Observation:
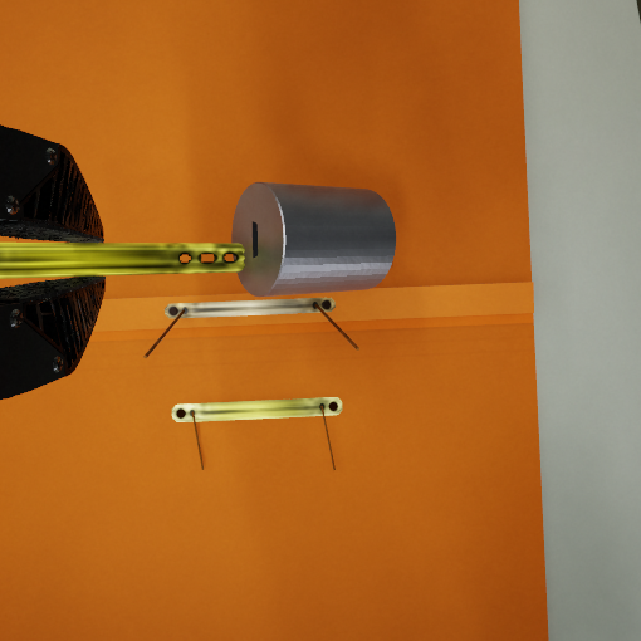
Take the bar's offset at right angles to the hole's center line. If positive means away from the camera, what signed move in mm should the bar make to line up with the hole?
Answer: -10 mm
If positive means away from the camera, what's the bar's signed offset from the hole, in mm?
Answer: +10 mm
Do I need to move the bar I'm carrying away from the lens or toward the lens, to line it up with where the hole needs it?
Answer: I need to move it toward the lens.
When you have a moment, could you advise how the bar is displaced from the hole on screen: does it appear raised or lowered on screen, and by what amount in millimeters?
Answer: Lowered, 8 mm
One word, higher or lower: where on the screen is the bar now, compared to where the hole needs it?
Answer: lower
